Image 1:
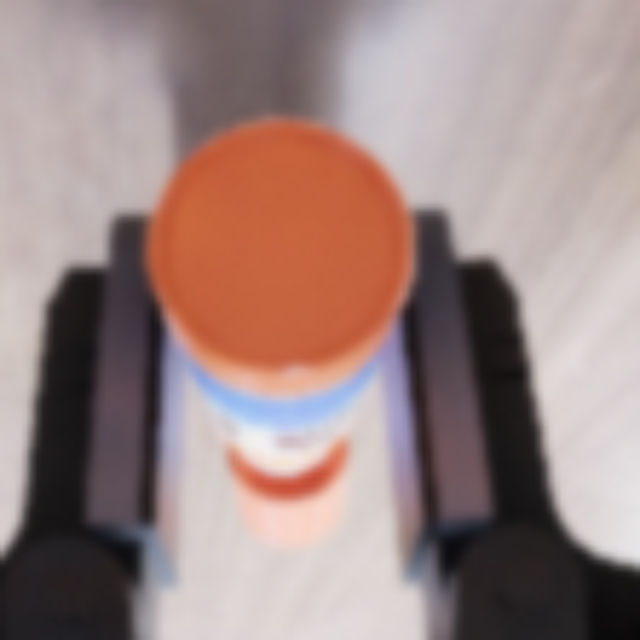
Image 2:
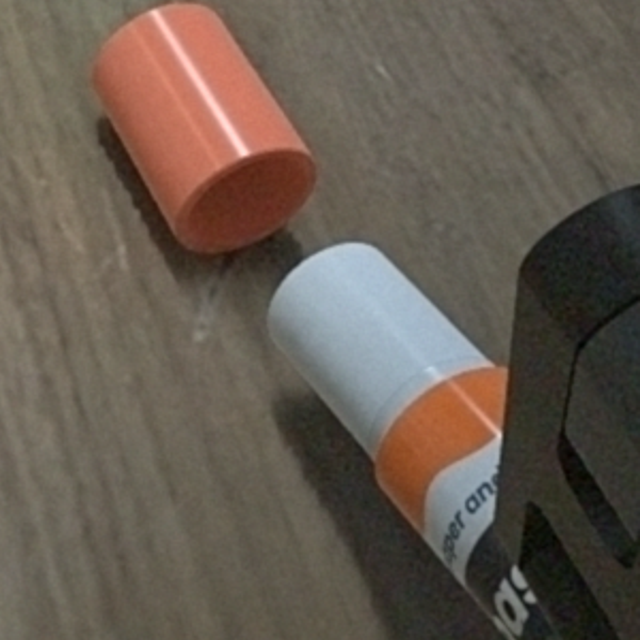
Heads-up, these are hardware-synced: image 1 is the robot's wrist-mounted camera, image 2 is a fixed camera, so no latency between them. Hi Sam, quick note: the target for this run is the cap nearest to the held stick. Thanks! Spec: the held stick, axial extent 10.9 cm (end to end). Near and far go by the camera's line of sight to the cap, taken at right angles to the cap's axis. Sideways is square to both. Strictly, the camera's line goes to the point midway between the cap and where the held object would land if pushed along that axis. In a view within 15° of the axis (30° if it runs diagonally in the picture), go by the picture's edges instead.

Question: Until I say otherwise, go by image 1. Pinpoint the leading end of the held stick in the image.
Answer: x=283, y=418
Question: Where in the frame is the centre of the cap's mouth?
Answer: x=287, y=444
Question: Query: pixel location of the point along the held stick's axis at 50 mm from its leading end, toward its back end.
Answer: x=282, y=368
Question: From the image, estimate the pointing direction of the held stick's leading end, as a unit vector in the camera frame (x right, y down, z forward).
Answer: [-0.01, 0.45, 0.90]
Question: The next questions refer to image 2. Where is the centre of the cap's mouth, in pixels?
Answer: x=247, y=203
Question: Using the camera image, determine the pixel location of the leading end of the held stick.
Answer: x=327, y=298
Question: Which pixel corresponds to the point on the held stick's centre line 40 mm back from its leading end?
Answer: x=488, y=473
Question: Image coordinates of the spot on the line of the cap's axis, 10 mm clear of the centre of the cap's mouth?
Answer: x=275, y=249
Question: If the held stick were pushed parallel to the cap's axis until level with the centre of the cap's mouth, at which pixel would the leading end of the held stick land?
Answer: x=257, y=186
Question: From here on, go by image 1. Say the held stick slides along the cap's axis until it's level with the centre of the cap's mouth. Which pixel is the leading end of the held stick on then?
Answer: x=286, y=462
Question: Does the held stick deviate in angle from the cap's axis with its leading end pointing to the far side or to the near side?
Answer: Far side
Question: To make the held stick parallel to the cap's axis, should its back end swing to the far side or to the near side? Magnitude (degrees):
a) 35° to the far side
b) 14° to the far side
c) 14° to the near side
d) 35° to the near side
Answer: b
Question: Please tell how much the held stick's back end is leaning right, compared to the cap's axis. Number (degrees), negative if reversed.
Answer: 0
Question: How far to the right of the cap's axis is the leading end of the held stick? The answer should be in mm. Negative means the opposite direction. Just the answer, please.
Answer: -1
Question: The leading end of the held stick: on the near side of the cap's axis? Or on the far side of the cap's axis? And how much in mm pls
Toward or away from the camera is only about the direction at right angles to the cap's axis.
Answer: Near side, 4 mm
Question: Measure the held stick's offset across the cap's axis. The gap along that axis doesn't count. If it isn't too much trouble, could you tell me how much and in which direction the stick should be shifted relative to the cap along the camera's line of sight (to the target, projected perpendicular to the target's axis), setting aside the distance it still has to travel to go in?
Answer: 4 mm away from the camera
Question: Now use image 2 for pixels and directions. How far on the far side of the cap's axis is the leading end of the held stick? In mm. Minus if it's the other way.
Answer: -3
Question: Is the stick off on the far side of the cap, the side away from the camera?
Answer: No
